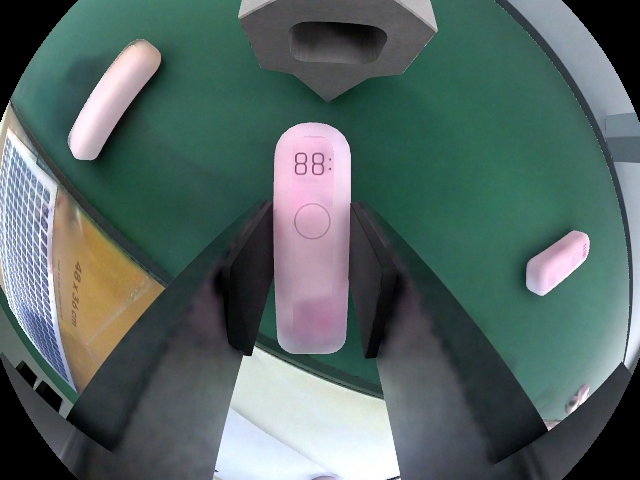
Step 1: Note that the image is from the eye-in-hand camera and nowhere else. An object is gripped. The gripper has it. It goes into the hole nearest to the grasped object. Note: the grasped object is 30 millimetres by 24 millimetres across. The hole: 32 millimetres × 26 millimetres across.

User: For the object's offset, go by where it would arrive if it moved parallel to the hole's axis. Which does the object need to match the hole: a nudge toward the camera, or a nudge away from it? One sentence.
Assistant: It needs a nudge toward the camera.
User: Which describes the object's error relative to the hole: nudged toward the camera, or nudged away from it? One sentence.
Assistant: It's nudged away from the camera.
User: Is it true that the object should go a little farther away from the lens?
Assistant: No
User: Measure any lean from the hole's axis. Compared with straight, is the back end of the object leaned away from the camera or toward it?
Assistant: Toward the camera
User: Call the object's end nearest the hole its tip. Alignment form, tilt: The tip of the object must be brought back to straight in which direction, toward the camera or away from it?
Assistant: The tip must be brought back 6° toward the camera.
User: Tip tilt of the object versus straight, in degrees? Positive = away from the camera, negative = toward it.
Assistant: +6°
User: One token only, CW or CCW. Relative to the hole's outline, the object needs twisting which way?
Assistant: CCW
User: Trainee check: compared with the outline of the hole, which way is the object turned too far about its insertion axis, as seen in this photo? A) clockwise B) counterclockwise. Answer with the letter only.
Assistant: A
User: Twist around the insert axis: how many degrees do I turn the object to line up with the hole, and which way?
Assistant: 2°, counterclockwise
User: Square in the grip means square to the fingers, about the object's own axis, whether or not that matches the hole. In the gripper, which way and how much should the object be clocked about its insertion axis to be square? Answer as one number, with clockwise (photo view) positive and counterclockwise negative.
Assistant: -2°
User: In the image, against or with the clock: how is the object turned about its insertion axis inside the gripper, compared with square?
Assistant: with the clock
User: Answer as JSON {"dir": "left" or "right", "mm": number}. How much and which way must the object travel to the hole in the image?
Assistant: {"dir": "right", "mm": 8.5}
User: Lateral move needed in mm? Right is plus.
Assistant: 8.5 mm
